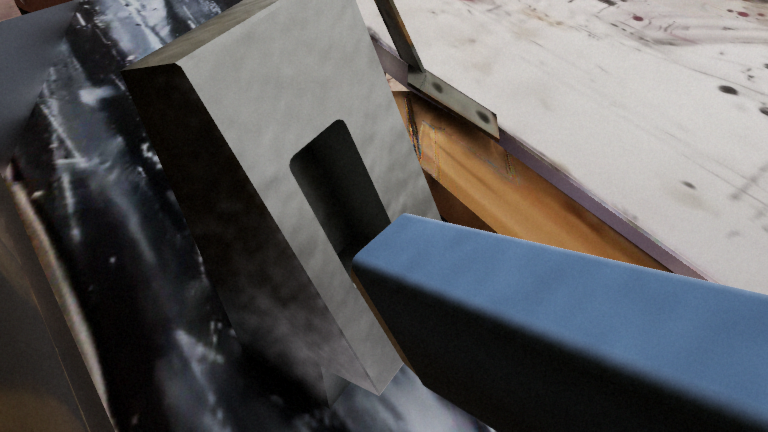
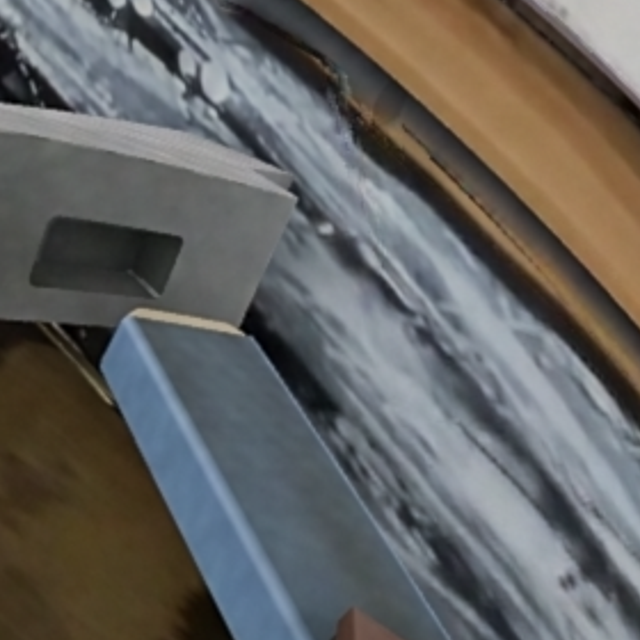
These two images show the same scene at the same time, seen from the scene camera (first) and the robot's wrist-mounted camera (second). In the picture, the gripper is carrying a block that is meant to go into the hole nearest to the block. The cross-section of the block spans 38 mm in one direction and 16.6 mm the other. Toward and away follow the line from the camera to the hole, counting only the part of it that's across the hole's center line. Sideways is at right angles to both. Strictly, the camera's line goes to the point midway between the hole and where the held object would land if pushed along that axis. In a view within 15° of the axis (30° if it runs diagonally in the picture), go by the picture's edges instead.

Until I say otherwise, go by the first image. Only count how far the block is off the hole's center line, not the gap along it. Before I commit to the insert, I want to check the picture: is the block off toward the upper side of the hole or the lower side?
It's off toward the lower side in the picture.

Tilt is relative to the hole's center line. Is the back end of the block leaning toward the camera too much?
Yes

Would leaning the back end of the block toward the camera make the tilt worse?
Yes

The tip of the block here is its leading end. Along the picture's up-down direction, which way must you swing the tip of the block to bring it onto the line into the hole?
Downward

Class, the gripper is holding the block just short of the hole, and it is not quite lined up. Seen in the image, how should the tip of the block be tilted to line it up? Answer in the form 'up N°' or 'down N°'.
down 3.1°

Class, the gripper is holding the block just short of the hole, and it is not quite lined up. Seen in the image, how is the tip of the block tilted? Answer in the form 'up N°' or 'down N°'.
up 3.1°
